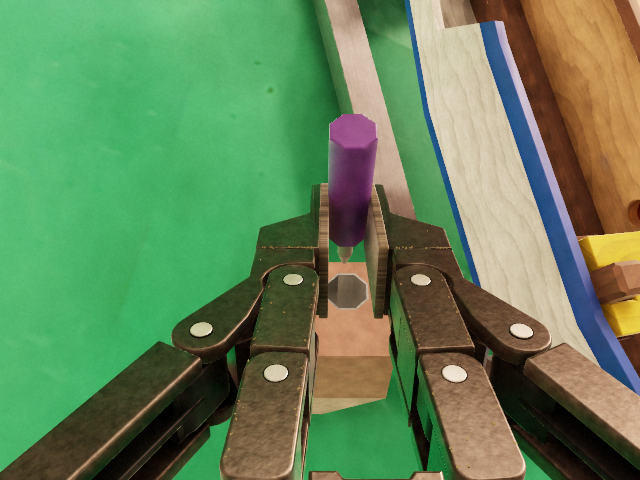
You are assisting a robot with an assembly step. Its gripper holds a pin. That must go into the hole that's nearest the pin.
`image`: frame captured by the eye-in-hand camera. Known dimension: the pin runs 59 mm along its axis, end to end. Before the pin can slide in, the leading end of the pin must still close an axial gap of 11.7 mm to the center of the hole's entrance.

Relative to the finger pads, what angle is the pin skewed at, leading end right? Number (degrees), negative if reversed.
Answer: 0
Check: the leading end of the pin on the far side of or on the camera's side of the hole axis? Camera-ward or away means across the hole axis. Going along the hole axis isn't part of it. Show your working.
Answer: Leading end at [344, 261], hole at [346, 291]
Gap along the axis ≈ 11.7 mm
Pushed straight in, it lands at [342, 282]
Its miss has a component of 8.3 px away from the camera
Scale that way ≈ 2.6 px/mm
Offset = 8.3 / 2.6 = 3.2 mm
=> far side
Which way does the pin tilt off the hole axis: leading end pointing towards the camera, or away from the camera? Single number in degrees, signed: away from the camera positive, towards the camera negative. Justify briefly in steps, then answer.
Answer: Leading end at [344, 261]
50 mm back along its center line: [351, 155]
If it were straight, that would be at [352, 142]
The difference has a component of 12.6 px towards the camera
At about 2.9 px/mm, that's 12.6 / 2.9 = 4.3 mm
Its back end leans asin(4.3 / 50) = 5° that way, so its leading end points away from the camera
=> 5
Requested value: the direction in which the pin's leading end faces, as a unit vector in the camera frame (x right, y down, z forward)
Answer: [0.00, 0.54, 0.84]
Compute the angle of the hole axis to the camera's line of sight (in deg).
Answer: 33°
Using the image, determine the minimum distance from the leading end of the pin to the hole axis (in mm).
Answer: 3.5 mm
